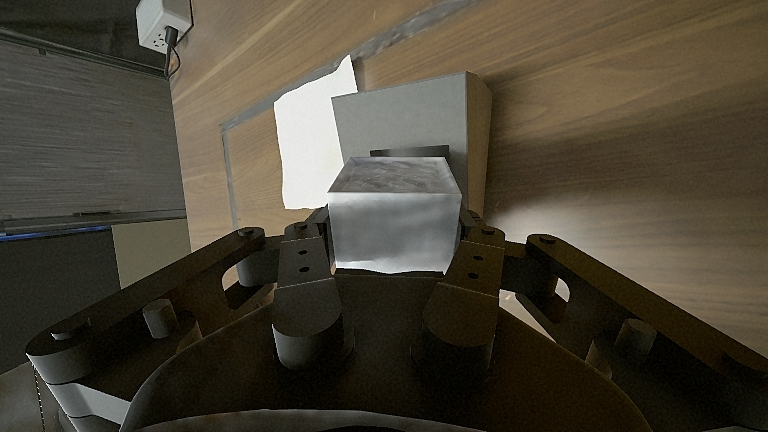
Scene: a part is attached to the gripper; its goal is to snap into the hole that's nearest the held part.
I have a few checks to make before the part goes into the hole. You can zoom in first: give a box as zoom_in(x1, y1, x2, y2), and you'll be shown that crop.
zoom_in(330, 90, 540, 300)
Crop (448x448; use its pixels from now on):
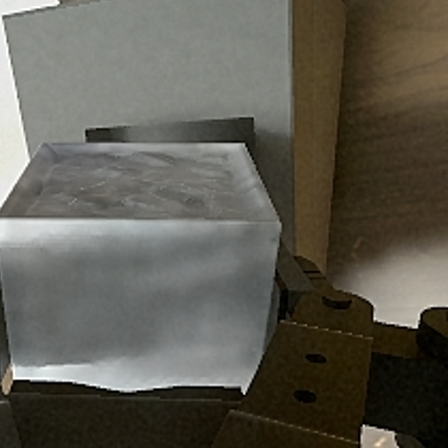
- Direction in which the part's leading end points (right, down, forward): [0.07, -0.49, 0.87]
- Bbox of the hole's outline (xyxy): [84, 116, 261, 287]
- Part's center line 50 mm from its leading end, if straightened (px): [47, 307]
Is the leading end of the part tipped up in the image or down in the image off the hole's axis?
Up
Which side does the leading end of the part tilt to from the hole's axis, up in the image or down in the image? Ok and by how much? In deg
Up, 3.7 deg
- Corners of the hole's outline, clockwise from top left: [84, 129], [254, 116], [261, 287], [107, 277]
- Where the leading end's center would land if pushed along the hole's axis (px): [171, 205]
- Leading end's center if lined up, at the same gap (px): [140, 232]
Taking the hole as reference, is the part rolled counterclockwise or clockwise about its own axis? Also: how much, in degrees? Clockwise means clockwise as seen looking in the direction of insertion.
Clockwise, 8.8 deg
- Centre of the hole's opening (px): [171, 206]
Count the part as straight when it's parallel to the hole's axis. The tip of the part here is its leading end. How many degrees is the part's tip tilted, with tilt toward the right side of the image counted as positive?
-22.0°
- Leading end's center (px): [140, 230]
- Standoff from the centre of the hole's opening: 24.7 mm
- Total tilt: 22.3 deg
